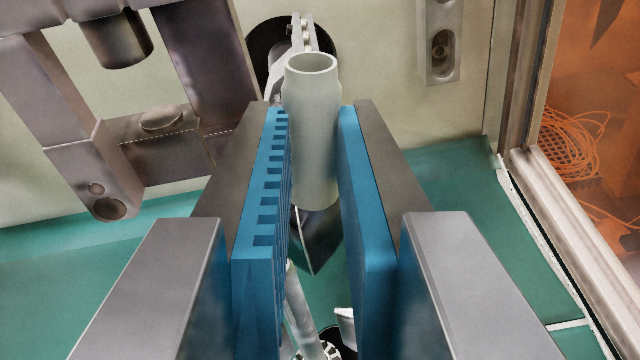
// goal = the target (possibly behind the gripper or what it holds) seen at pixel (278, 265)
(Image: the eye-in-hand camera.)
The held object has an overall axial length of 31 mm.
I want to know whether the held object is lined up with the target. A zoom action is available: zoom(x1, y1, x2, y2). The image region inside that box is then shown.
zoom(190, 70, 450, 330)
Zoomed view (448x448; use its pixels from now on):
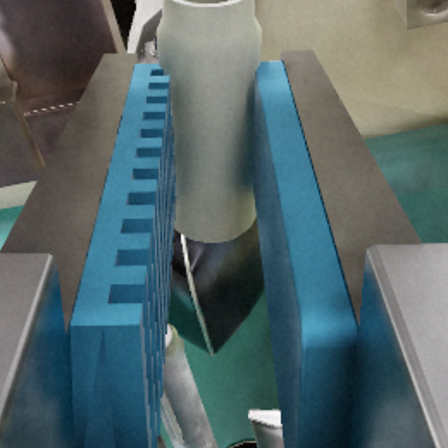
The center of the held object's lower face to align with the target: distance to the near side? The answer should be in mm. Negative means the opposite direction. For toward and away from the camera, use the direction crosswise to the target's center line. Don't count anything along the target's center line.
-6
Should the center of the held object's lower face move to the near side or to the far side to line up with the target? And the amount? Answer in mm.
Far side, 6 mm
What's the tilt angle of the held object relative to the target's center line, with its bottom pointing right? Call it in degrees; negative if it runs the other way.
-10
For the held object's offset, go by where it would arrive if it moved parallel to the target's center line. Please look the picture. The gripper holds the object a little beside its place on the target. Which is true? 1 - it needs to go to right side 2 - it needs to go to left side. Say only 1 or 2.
2
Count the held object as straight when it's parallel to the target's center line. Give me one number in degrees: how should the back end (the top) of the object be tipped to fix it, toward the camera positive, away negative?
+2°
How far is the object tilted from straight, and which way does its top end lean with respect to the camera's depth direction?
2 degrees, top end away from the camera
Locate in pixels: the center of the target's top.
(153, 336)
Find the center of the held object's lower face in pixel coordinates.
(212, 214)
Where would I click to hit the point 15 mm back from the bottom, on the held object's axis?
(210, 114)
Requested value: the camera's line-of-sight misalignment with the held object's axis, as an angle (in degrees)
49°
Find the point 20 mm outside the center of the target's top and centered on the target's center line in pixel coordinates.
(119, 250)
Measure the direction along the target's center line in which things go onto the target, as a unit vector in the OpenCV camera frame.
[0.17, 0.71, 0.69]
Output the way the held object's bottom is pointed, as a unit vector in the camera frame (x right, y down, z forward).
[0.01, 0.78, 0.63]
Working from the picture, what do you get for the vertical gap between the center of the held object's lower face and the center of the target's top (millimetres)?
27 mm
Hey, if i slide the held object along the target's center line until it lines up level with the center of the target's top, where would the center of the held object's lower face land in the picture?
(244, 341)
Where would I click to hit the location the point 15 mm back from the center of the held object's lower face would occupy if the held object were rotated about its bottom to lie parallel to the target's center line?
(188, 123)
